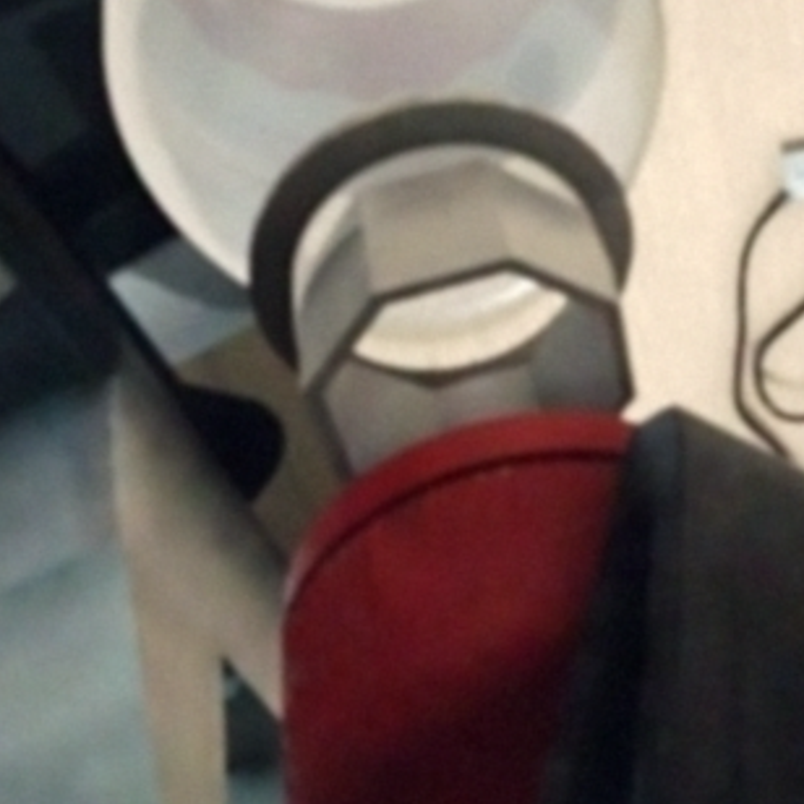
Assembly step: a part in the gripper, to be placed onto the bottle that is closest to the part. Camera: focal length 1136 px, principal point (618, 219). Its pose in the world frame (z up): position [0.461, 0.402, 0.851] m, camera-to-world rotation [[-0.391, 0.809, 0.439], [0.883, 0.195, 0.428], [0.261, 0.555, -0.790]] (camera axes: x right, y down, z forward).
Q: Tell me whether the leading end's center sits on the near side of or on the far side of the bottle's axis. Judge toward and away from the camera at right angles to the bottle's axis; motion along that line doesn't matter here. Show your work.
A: Leading end at (523, 585), bottle at (479, 396)
Gap along the axis ≈ 14.6 mm
Pushed straight on, it lands at (486, 432)
Its miss has a component of 36.4 px to the far side
Scale that way ≈ 9.43 px/mm
Offset = 36.4 / 9.43 = 3.9 mm
So: Far side

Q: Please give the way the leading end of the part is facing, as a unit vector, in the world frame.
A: [0.01, 0.06, -1.00]

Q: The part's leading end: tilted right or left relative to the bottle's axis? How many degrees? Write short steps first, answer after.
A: Leading end at (523, 585)
10 mm back along its center line: (548, 718)
If it were straight, that would be at (556, 719)
The difference has a component of 7.2 px left
At about 16.95 px/mm, that's 7.2 / 16.95 = 0.4 mm
Its tail end leans asin(0.4 / 10) = 2° that way, so its leading end points right
So: Right, 2°

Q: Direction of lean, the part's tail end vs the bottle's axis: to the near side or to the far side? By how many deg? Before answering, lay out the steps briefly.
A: Leading end at (523, 585)
10 mm back along its center line: (548, 718)
If it were straight, that would be at (556, 719)
The difference has a component of 3.5 px to the near side
At about 9.26 px/mm, that's 3.5 / 9.26 = 0.4 mm
Its tail end leans asin(0.4 / 10) = 2° that way, so its leading end points to the far side
So: Near side, 2°

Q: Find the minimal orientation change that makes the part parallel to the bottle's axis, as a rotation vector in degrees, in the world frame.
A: [-3, 1, 0]

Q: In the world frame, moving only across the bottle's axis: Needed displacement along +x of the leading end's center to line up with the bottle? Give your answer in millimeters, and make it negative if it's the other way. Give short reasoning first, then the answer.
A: Move right ≈ 0.1 mm, along [-0.50, 0.87, 0.00]
Move to the far side ≈ -3.9 mm, along [0.87, 0.50, 0.00]
x: 0.1 × -0.5 + -3.9 × 0.87 = -3.4 mm
So: -3.4
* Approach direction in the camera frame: [-0.26, -0.55, 0.79]
